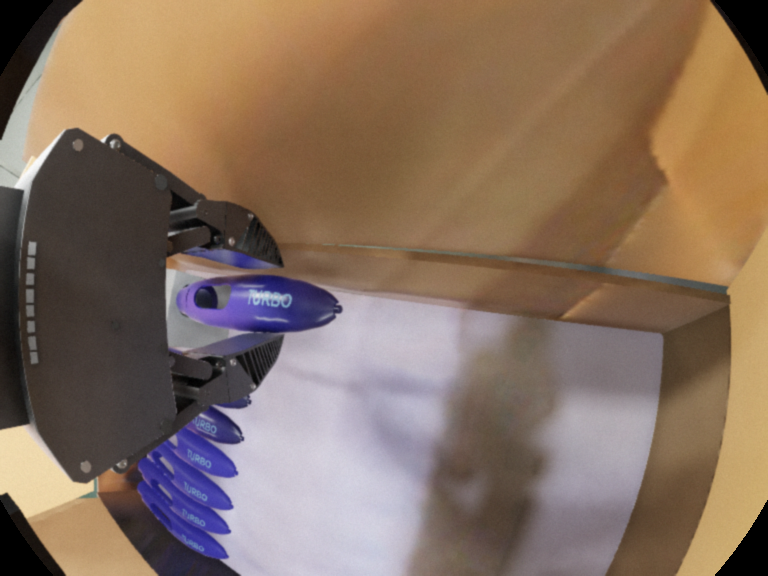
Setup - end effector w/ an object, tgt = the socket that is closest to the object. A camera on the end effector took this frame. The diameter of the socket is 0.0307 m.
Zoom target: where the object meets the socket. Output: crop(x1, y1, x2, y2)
crop(130, 240, 250, 360)
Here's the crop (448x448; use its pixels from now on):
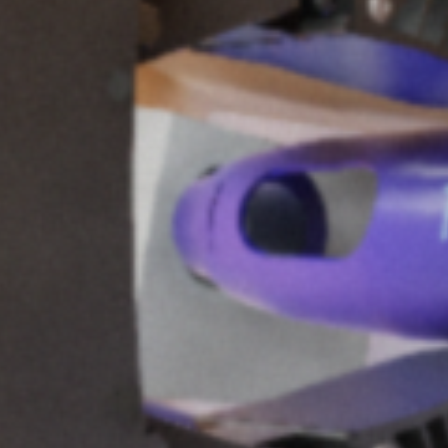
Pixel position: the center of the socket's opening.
(227, 227)
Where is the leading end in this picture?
(214, 226)
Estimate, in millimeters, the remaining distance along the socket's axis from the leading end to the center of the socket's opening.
2.2 mm
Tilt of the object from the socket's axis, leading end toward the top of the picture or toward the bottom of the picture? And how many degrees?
down, 5°
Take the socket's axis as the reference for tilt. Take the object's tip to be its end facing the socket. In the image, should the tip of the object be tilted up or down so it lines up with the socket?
up
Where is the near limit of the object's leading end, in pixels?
(171, 215)
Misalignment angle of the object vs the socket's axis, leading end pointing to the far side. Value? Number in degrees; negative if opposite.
6
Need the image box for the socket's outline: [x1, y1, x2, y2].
[175, 163, 276, 290]
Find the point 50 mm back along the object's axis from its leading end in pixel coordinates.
(320, 231)
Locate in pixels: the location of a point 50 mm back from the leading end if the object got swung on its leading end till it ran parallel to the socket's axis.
(335, 258)
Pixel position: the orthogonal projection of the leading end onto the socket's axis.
(232, 228)
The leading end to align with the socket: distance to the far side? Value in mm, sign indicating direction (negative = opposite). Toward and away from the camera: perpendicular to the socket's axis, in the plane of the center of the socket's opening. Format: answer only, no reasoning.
5.6
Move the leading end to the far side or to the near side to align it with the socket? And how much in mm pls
far side, 5.6 mm
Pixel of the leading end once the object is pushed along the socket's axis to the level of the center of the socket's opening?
(209, 225)
